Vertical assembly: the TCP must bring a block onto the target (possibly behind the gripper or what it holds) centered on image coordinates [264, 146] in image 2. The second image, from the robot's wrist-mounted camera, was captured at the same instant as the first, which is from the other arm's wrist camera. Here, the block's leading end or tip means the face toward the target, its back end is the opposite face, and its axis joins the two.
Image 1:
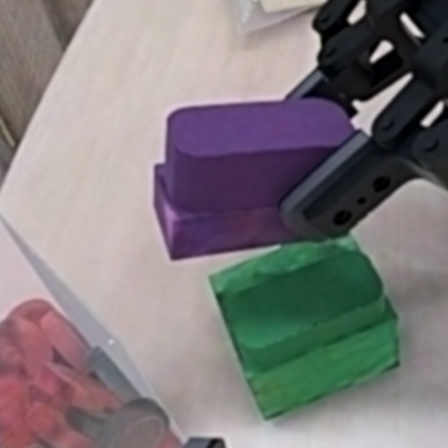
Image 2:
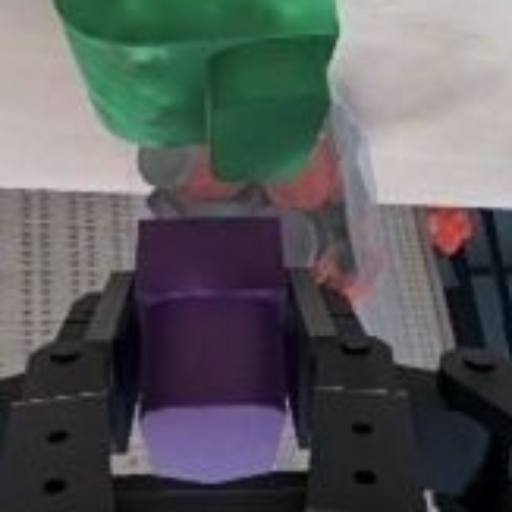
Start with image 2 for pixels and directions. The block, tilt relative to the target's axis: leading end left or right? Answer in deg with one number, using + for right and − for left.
+3
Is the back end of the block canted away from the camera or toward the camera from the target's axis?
toward
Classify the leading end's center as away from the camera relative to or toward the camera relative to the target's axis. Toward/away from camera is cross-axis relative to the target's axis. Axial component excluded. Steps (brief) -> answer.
Image 2: leading end at (210, 286), target at (264, 146)
Image 1: leading end at (249, 219), target at (304, 296)
Let g be the gap along the axis, d the offset away from image 2's camera, and s the offset to the right in image 2
s ≈ -17.2 mm
In image 2 it looks 32.6 mm out along the axis: 0.94 g + 0.34 d + 0.02 s = 32.6
In image 1 it looks -12.5 mm across the axis (right is positive): -0.97 d + 0.24 s = -12.5
Solving: g = 31.9 mm, d = 8.6 mm
Answer: away
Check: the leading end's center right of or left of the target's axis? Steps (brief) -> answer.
Leading end at (210, 286), target at (264, 146)
Gap along the axis ≈ 31.9 mm
Pushed straight on, it lands at (199, 164)
Its miss has a component of 67.1 px left
Scale that way ≈ 3.9 px/mm
Offset = 67.1 / 3.9 = 17.2 mm
Answer: left
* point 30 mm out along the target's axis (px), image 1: (292, 246)
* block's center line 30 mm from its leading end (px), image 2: (213, 408)
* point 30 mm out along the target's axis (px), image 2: (279, 264)
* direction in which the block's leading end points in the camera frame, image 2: [-0.03, -0.79, 0.61]
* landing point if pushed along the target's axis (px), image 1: (265, 273)
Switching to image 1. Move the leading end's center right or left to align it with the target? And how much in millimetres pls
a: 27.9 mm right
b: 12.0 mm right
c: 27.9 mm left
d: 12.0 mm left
b
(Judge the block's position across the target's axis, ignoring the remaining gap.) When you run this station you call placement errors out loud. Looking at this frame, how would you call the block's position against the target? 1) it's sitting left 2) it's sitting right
1
